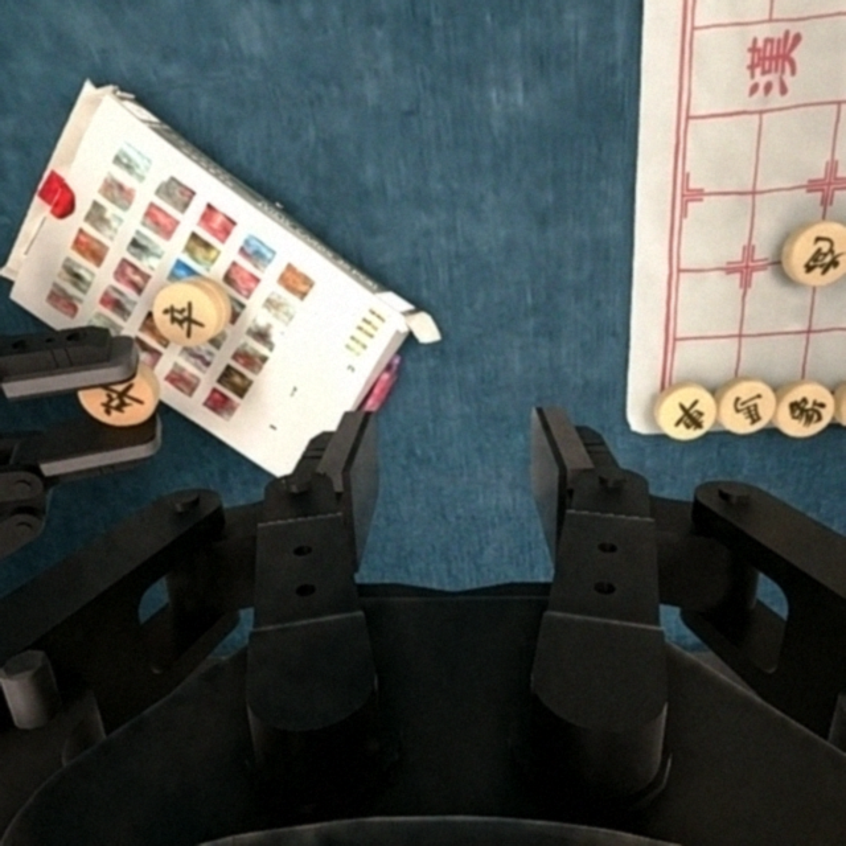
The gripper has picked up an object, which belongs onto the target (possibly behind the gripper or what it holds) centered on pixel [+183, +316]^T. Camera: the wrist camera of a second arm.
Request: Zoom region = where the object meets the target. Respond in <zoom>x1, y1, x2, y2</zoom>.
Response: <zoom>40, 260, 280, 500</zoom>
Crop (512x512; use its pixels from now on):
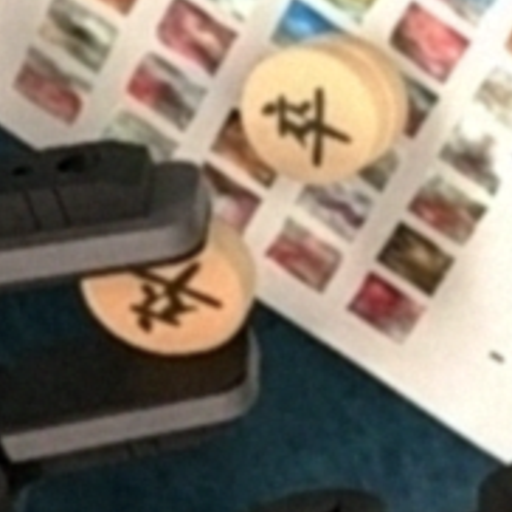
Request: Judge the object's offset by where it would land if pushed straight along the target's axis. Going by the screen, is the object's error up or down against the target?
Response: The error is down on the screen.
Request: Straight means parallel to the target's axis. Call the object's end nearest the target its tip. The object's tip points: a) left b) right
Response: a
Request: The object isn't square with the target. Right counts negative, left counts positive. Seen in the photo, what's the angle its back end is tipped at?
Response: -7°
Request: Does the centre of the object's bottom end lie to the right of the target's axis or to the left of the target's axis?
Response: Left
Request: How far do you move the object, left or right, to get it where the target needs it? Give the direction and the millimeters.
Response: 12 mm right
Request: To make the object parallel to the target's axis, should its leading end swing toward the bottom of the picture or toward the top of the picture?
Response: Down
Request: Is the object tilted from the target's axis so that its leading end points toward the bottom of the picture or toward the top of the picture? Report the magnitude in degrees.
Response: 15° up
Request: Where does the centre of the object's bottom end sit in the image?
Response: (179, 262)
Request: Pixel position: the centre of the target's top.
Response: (306, 119)
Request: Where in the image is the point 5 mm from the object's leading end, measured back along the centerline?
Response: (171, 278)
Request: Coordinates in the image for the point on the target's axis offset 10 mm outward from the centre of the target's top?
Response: (285, 131)
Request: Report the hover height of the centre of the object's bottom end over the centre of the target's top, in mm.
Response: 32
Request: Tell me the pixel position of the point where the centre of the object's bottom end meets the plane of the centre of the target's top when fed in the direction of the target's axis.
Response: (257, 209)
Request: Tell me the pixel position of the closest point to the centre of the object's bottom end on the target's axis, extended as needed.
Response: (232, 161)
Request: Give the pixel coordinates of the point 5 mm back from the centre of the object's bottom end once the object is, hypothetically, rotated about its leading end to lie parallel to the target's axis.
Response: (165, 271)
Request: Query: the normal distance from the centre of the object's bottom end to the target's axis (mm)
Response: 21
